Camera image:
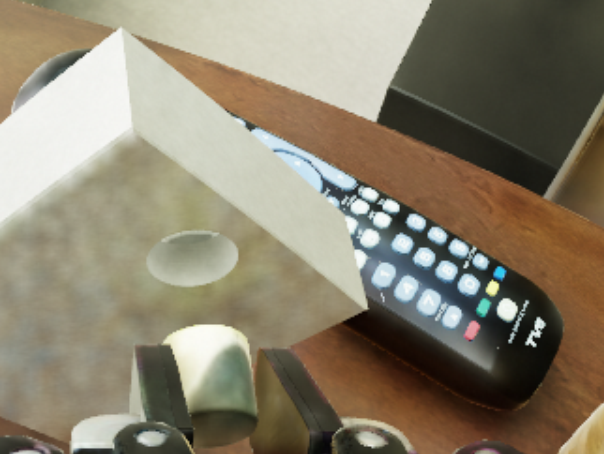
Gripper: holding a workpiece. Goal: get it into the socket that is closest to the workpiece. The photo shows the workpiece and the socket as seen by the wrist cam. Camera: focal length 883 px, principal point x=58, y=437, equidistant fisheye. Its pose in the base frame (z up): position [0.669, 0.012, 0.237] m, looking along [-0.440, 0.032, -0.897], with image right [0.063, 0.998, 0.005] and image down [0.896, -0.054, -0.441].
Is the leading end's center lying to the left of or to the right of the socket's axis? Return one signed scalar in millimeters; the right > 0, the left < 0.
0.0

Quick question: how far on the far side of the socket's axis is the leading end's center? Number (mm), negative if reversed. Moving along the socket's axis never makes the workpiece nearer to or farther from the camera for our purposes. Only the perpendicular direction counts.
6.7

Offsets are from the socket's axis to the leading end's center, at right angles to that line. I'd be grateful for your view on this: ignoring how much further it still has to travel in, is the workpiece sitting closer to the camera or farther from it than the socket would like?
farther

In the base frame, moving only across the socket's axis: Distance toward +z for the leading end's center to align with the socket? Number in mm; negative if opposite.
6.5

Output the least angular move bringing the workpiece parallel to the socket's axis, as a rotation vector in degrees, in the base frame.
[0, -1, 0]

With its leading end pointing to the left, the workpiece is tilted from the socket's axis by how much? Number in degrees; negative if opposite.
0

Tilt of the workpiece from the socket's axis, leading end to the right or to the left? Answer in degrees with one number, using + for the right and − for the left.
0

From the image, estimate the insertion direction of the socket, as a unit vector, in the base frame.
[-1.00, 0.04, 0.00]

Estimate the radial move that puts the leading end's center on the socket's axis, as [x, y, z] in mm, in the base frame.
[-0.1, -1.4, 6.5]

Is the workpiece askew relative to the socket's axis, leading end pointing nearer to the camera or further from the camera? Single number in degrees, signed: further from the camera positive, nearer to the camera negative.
-1
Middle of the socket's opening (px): x=192, y=259
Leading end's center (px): x=203, y=345
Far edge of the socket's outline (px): x=195, y=285
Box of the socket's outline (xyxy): [146, 230, 238, 286]
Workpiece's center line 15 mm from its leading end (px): x=210, y=410
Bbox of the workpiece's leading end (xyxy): [159, 321, 247, 366]
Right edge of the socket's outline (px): x=238, y=254
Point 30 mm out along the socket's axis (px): x=207, y=383
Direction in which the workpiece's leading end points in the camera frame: [-0.02, -0.91, 0.42]
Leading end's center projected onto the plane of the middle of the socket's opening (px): x=195, y=277
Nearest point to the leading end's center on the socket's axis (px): x=201, y=327
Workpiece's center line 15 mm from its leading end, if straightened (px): x=210, y=409
